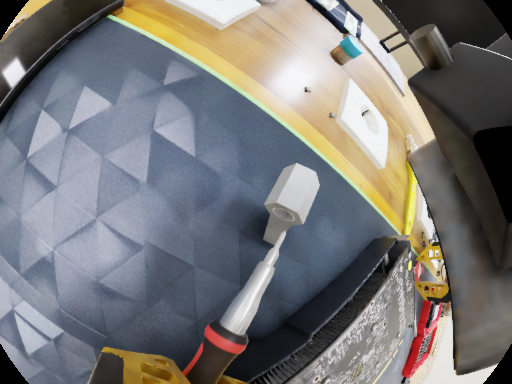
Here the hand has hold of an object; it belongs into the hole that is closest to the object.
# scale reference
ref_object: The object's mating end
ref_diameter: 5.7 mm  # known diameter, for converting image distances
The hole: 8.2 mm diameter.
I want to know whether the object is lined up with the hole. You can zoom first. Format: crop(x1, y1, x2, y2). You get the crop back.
crop(230, 190, 350, 310)
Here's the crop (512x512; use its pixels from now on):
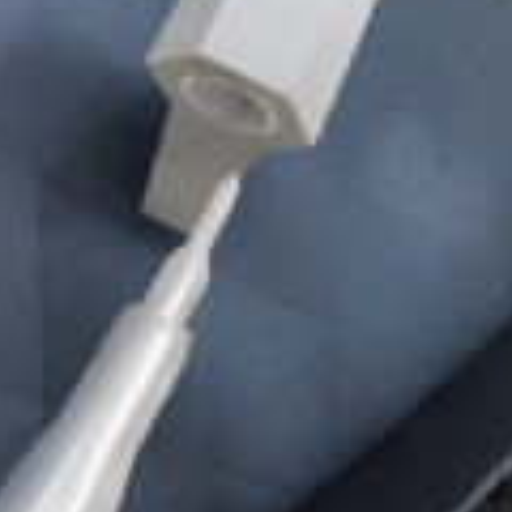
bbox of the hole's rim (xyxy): [186, 78, 271, 130]
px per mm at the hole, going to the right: 11.4
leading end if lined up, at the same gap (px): [211, 139]
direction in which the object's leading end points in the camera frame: [0.47, -0.78, 0.41]
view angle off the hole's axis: 68°
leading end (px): [237, 170]

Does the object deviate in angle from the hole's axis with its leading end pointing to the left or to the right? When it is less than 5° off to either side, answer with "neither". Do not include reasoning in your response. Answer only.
neither
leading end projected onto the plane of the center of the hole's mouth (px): [253, 138]

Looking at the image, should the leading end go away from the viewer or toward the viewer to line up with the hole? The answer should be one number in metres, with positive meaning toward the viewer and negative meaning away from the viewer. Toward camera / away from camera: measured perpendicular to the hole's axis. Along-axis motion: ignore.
0.005

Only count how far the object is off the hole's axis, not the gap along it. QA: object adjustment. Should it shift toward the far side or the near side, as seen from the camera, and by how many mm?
Near side, 5 mm
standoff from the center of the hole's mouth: 0.004 m
